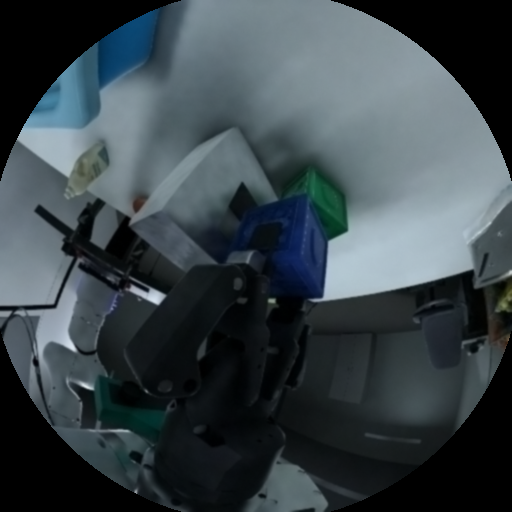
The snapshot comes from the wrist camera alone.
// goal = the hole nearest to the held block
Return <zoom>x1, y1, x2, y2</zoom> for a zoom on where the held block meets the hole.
<zoom>130, 140, 390, 400</zoom>
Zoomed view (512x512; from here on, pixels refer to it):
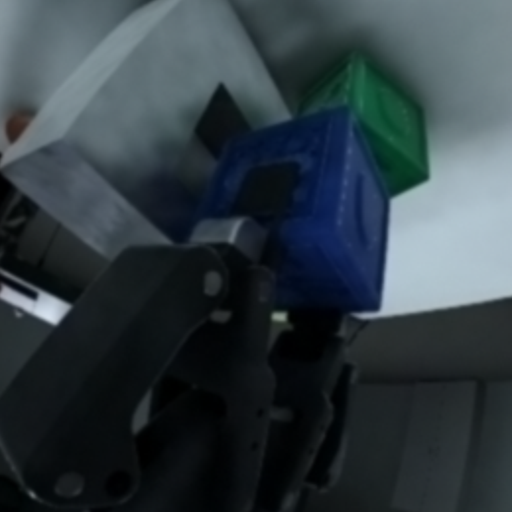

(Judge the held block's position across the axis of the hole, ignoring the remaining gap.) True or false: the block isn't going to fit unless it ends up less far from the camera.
False

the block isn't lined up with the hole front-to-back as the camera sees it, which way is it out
forward, toward the camera

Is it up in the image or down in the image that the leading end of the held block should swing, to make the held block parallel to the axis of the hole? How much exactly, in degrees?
up, 4°

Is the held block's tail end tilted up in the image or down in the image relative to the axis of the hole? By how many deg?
up, 4°

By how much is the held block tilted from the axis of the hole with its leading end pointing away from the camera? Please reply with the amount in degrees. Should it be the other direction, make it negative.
4

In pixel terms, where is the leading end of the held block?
(243, 227)

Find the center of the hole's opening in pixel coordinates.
(232, 165)

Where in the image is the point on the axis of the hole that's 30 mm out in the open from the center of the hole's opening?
(295, 157)

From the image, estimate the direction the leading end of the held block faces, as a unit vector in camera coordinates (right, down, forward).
[-0.81, 0.09, 0.58]

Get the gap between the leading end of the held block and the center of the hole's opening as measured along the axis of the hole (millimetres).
7.0 mm

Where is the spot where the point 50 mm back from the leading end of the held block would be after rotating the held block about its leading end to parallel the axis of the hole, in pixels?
(364, 223)

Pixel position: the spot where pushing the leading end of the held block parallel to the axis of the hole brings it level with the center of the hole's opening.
(229, 228)
